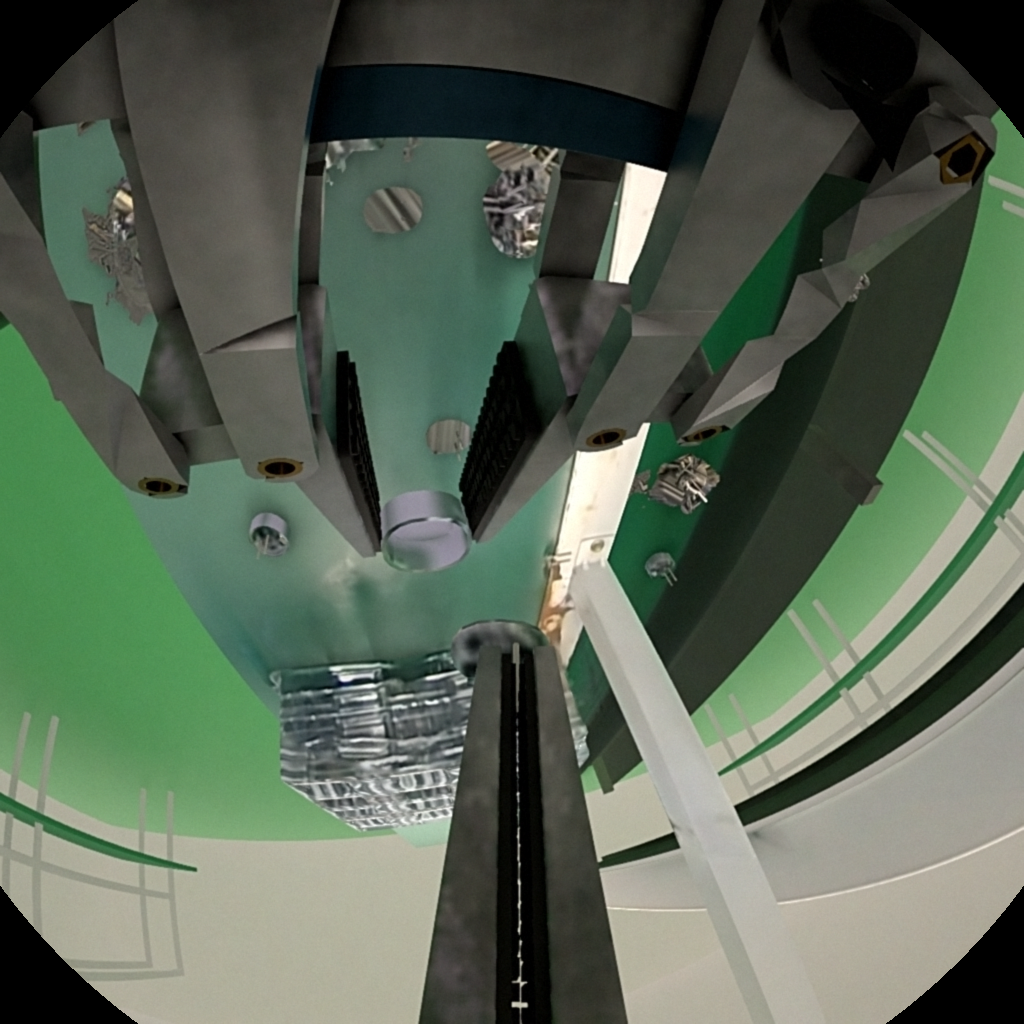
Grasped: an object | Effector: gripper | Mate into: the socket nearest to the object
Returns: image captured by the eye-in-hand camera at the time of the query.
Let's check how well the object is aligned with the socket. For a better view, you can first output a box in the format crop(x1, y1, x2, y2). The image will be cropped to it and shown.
crop(360, 460, 660, 760)
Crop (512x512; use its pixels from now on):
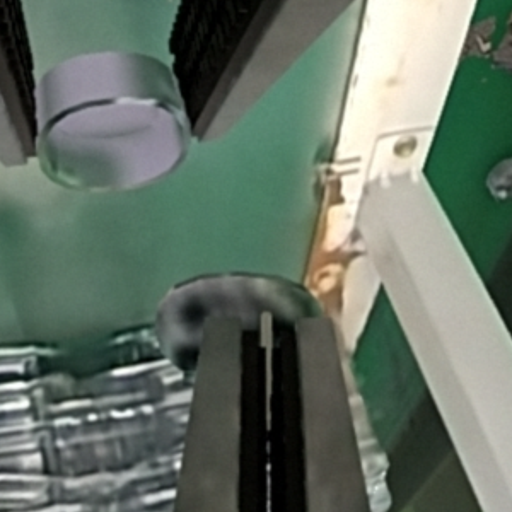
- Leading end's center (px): (239, 327)
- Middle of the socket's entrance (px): (115, 146)
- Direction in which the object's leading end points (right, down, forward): [0.00, -0.38, 0.93]
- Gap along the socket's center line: 0.0386 m
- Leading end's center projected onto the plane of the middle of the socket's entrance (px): (185, 138)
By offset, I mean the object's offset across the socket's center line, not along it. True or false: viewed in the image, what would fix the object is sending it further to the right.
False
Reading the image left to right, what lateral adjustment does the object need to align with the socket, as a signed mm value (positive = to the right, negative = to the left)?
-12.2 mm
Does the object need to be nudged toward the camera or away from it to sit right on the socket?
Toward it
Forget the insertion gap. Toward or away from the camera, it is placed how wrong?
Too far away from the camera
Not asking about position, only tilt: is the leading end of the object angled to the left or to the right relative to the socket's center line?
Right
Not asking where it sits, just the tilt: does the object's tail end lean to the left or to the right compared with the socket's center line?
Left
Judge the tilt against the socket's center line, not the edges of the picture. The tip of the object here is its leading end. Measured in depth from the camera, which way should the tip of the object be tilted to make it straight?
Toward the camera
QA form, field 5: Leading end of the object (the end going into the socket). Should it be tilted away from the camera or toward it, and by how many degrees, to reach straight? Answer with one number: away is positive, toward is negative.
-21°
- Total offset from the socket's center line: 0.0124 m
